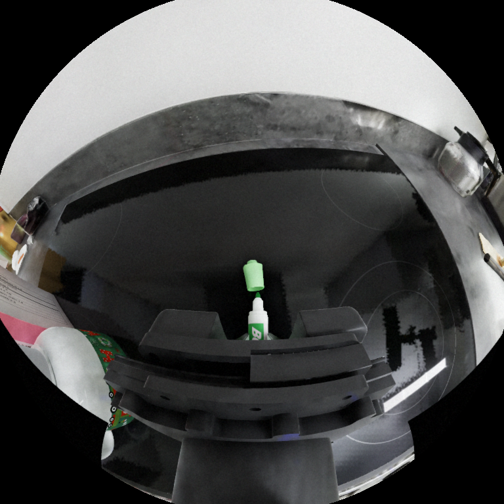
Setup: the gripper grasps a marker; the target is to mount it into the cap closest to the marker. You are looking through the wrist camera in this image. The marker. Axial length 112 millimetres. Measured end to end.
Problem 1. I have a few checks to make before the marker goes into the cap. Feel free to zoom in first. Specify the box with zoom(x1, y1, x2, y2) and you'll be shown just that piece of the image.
zoom(210, 260, 310, 360)
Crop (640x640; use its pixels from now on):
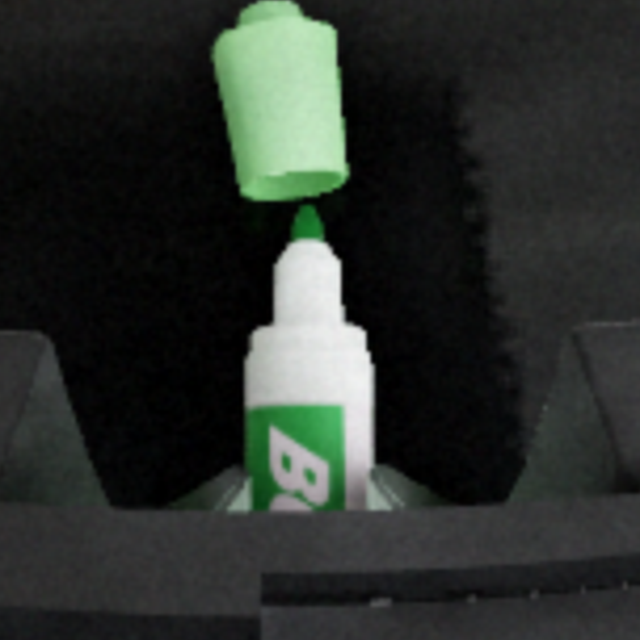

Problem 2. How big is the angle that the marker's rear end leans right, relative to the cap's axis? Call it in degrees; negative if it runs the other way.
-7

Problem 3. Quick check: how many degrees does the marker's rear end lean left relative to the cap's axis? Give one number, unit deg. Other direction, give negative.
7

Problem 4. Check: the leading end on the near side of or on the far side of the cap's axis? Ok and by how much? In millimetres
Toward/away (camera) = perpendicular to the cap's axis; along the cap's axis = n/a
Unclear from this view: somewhere between 1.0 mm to the near side and 9.0 mm to the far side. A closer look or another angle would help.
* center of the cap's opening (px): (293, 185)
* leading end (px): (307, 205)
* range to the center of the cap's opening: 17.0 cm
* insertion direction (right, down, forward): [-0.13, -0.88, 0.46]
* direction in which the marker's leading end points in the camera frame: [0.00, -0.87, 0.49]
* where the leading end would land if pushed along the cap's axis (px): (304, 186)
